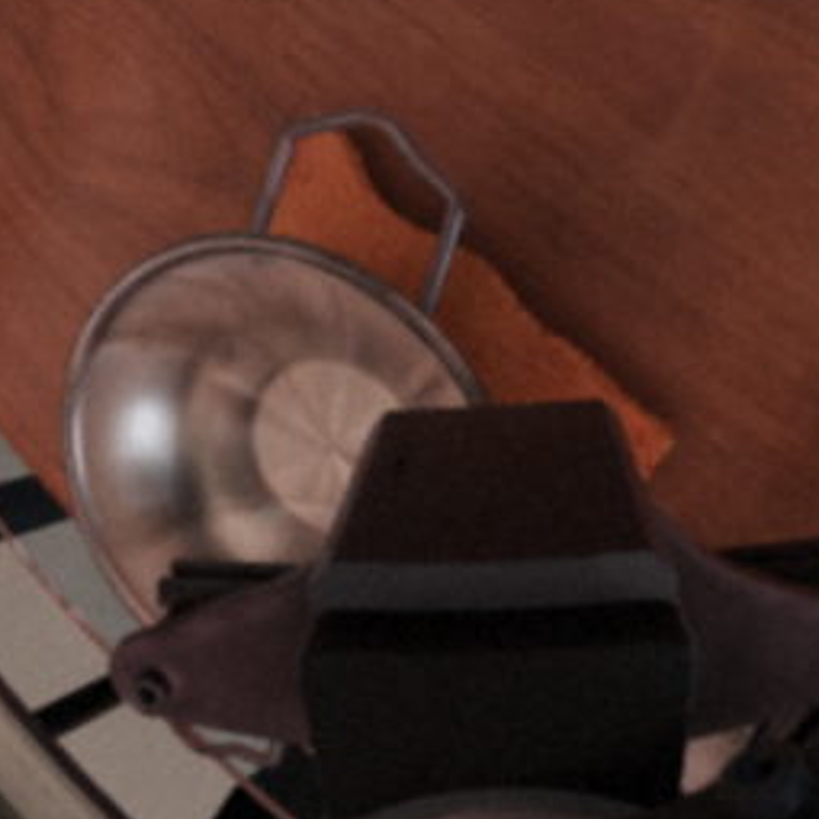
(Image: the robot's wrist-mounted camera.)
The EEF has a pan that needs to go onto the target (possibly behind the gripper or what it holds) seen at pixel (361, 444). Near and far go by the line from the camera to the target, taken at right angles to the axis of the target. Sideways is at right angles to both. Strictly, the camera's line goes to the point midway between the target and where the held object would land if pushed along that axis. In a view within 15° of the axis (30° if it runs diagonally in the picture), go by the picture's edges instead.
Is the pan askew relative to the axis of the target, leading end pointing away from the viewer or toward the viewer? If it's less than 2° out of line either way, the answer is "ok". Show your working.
If it were straight, the pan would be seen about 36° from end-on
It's seen about 32° from end-on
Its rear end leans 36 - 32 = 4° toward the viewer, so its leading end points away from the viewer
=> away
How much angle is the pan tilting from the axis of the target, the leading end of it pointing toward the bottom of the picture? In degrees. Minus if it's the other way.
-7
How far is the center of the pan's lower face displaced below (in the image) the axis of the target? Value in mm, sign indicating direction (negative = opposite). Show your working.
Leading end at (334, 448), target at (361, 444)
Gap along the axis ≈ 9.2 mm
Pushed straight on, it lands at (357, 439)
Its miss has a component of 7.0 px toward the top of the picture
Scale that way ≈ 4.54 px/mm
Offset = 7.0 / 4.54 = 1.5 mm
=> -1.5
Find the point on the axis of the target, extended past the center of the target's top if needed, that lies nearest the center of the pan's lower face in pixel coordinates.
(338, 454)
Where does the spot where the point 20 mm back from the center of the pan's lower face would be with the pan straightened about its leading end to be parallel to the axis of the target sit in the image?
(279, 471)
